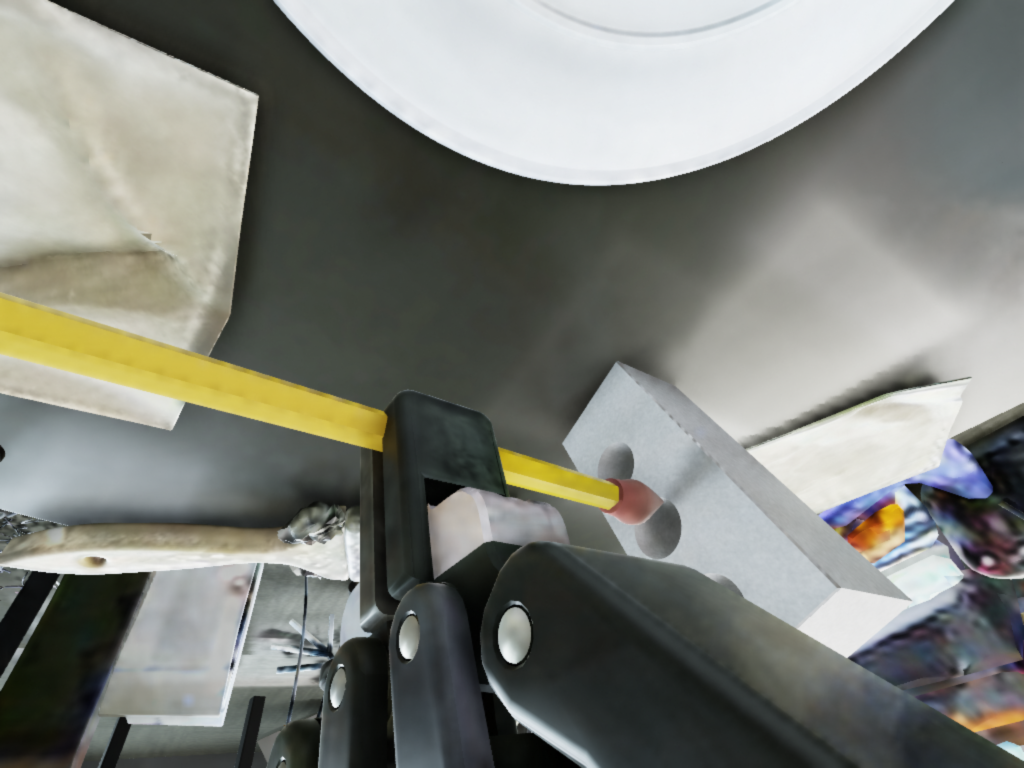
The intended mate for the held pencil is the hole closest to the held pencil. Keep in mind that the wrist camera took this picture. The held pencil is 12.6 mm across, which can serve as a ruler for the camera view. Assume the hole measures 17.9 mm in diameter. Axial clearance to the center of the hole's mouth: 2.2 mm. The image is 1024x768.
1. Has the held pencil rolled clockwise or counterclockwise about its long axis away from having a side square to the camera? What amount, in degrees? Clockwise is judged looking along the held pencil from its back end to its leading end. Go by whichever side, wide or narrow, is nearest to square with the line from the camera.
Clockwise, 33 degrees
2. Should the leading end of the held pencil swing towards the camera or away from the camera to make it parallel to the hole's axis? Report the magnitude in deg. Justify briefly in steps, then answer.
Leading end at (654, 508)
50 mm back along its center line: (531, 473)
If it were straight, that would be at (512, 472)
The difference has a component of 16.1 px towards the camera
At about 2.14 px/mm, that's 16.1 / 2.14 = 7.5 mm
Its back end leans asin(7.5 / 50) = 9° that way, so its leading end points away from the camera
So: Towards, 9 degrees
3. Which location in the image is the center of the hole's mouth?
(656, 527)
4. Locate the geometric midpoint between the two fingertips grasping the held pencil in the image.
(429, 425)
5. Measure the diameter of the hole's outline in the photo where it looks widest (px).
62 px
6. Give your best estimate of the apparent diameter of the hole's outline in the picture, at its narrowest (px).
47 px
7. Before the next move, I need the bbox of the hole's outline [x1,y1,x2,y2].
[634, 497, 681, 559]
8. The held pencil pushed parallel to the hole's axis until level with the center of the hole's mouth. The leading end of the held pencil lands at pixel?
(660, 509)
